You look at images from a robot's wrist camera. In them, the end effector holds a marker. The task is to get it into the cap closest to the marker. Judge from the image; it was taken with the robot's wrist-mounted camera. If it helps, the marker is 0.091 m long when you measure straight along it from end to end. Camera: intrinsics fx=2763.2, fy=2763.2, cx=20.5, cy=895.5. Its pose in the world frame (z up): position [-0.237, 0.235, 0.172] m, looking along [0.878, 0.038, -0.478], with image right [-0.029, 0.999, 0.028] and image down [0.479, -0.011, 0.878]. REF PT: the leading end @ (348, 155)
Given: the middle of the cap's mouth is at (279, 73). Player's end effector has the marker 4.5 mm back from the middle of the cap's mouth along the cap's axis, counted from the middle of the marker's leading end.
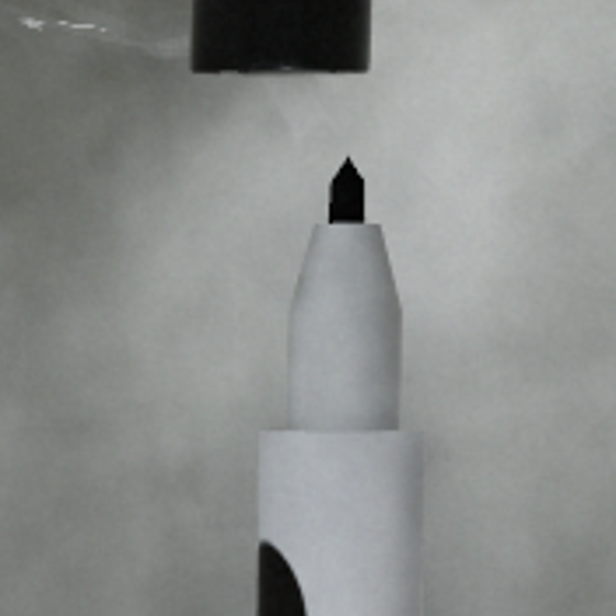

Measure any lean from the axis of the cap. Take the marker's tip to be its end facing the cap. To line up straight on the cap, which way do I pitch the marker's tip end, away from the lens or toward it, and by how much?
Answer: Toward the lens, 5°
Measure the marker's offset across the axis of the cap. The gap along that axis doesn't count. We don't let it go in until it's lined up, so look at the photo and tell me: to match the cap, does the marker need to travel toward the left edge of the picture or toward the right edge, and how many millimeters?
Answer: Toward the left edge, 4.1 mm
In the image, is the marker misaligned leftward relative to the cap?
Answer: No
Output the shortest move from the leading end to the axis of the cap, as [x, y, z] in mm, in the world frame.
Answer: [-4.7, -5.0, 4.6]
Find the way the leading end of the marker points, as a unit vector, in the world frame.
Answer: [-0.63, 0.00, -0.77]
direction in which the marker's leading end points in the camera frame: [0.00, -0.98, -0.19]
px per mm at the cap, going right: 17.9
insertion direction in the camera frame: [0.00, -0.96, -0.27]
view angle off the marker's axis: 86 deg
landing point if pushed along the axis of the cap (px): (350, 76)
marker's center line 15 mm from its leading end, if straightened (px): (340, 412)
